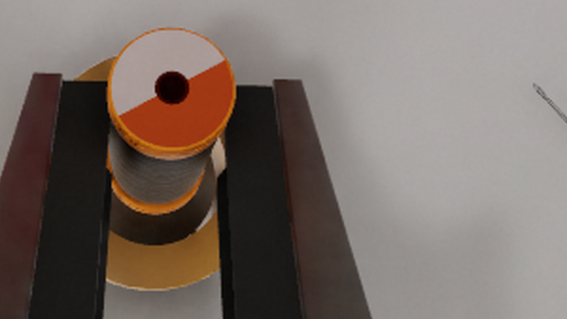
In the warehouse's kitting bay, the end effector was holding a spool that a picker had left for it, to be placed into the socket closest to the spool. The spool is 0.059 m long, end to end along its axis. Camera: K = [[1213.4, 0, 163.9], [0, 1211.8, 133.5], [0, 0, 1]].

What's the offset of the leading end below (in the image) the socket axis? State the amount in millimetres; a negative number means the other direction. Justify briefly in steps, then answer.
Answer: Leading end at (155, 167), socket at (152, 168)
Gap along the axis ≈ 3.8 mm
Pushed straight in, it lands at (153, 168)
Its miss has a component of 0.3 px toward the bottom of the picture
Scale that way ≈ 5.35 px/mm
Offset = 0.3 / 5.35 = 0.1 mm
Answer: 0.1

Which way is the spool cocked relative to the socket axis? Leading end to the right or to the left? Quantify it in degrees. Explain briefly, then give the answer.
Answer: Leading end at (155, 167)
50 mm back along its center line: (168, 102)
If it were straight, that would be at (173, 134)
The difference has a component of 4.6 px to the left
At about 7.0 px/mm, that's 4.6 / 7.0 = 0.7 mm
Its top leans asin(0.7 / 50) = 1° that way, so its leading end points to the right
Answer: right, 1°

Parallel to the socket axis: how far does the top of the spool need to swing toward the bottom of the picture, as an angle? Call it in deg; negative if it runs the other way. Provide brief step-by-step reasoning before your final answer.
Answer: Leading end at (155, 167)
50 mm back along its center line: (168, 102)
If it were straight, that would be at (173, 134)
The difference has a component of 32.1 px toward the top of the picture
At about 6.95 px/mm, that's 32.1 / 6.95 = 4.6 mm
Its top leans asin(4.6 / 50) = 5° that way, so its leading end points toward the bottom of the picture
Answer: 5
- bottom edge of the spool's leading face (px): (155, 214)
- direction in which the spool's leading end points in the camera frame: [-0.05, 0.21, 0.98]
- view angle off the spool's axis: 11°
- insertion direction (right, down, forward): [-0.06, 0.12, 0.99]
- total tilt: 5°
